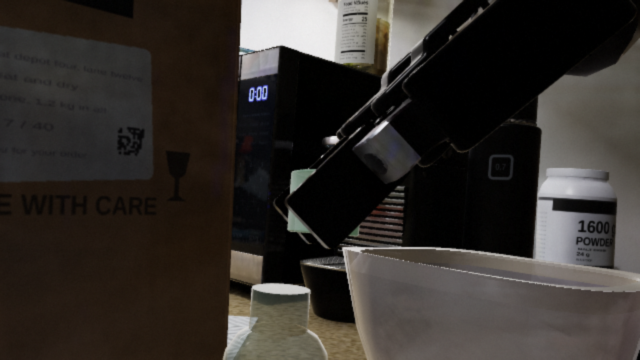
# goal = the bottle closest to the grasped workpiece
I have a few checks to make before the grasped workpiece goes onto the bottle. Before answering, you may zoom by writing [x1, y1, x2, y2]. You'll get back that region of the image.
[240, 150, 450, 360]
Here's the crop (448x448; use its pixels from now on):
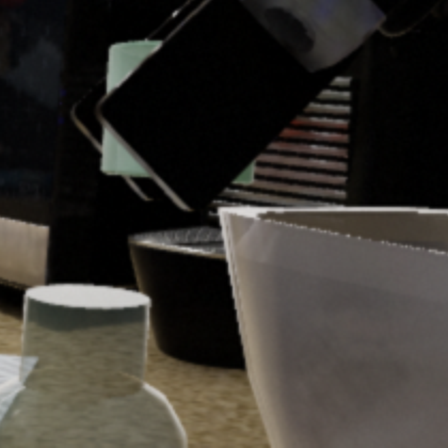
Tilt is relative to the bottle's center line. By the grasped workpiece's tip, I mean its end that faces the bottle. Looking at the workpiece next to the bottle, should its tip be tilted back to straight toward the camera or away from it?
Its tip should be tilted back away from the camera.
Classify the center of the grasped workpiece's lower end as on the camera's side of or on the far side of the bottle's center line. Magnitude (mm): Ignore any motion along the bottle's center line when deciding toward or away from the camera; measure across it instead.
far side, 7.9 mm
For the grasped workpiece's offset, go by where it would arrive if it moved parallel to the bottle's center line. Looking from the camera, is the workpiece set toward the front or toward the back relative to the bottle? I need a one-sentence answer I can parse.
It is set toward the back.
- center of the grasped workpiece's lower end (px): (177, 178)
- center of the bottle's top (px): (87, 295)
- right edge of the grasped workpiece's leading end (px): (252, 184)
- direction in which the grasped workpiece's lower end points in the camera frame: [-0.07, 0.99, -0.11]
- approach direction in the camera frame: [-0.07, 1.00, -0.03]
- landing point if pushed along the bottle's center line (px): (169, 292)
